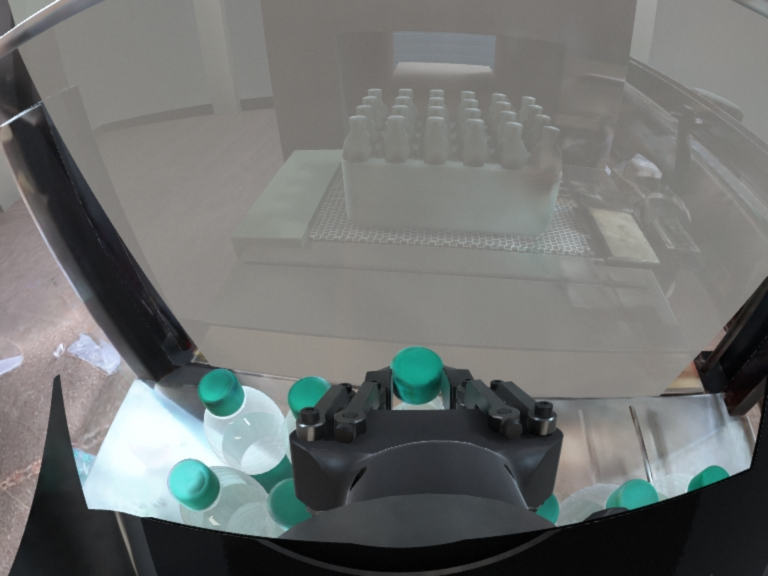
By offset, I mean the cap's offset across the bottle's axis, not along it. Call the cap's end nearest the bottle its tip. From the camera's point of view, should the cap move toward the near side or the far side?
Toward the near side.
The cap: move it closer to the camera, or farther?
Closer
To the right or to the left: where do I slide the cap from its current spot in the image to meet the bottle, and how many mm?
To the right, 4.6 mm
